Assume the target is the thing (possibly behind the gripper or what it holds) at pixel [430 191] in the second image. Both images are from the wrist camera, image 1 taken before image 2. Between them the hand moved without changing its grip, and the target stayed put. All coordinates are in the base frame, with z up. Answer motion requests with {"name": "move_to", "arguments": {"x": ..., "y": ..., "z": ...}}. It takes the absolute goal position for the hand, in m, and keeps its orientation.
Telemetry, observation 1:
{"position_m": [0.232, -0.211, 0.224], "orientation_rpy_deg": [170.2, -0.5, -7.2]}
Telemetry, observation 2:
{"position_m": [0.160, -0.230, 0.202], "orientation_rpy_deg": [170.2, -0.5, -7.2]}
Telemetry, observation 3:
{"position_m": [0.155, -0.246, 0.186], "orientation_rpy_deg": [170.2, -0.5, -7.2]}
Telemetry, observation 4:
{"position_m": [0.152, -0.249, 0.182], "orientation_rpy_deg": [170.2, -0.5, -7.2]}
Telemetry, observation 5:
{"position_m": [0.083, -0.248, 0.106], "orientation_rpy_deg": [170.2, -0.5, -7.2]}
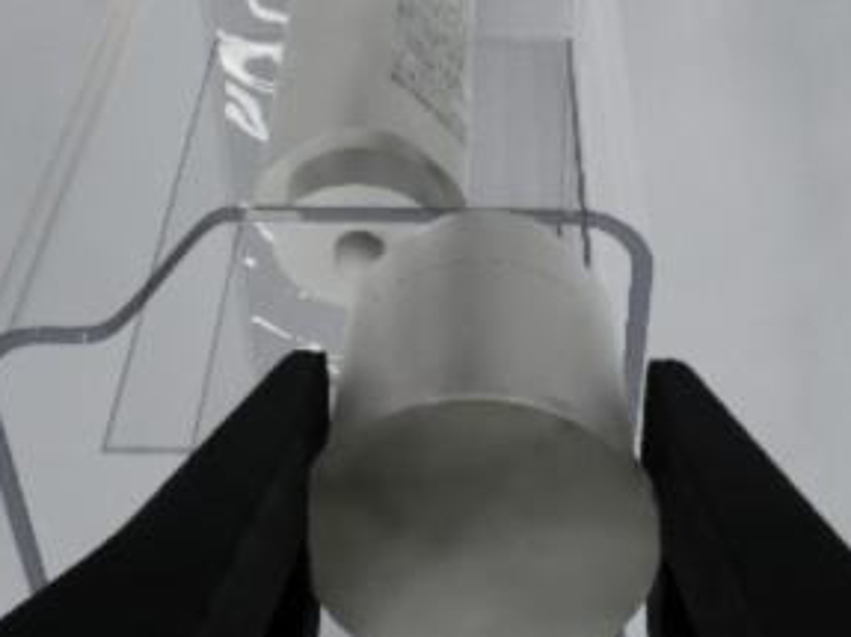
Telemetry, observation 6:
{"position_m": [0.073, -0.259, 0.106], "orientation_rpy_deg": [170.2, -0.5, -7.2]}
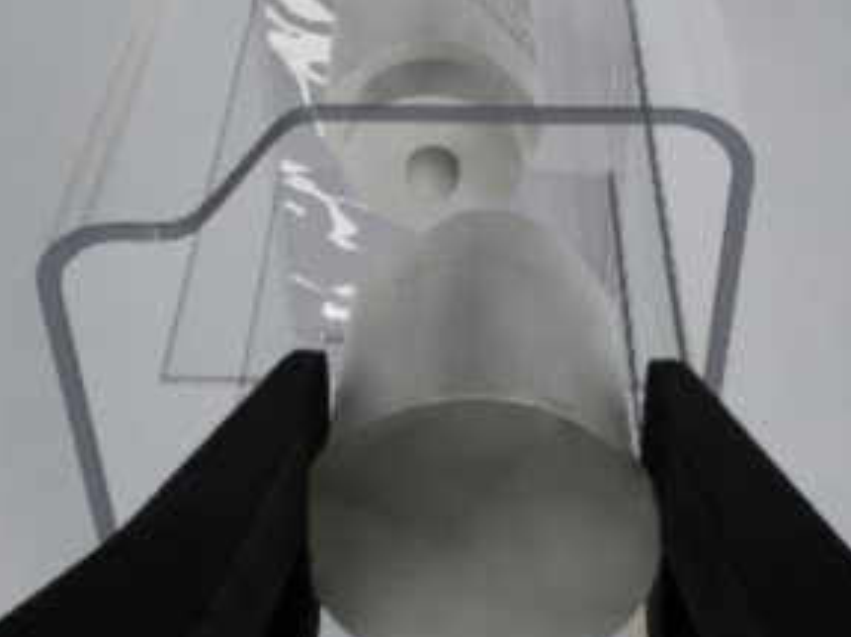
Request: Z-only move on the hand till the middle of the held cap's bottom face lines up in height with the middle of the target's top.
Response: {"name": "move_to", "arguments": {"x": 0.073, "y": -0.259, "z": 0.086}}
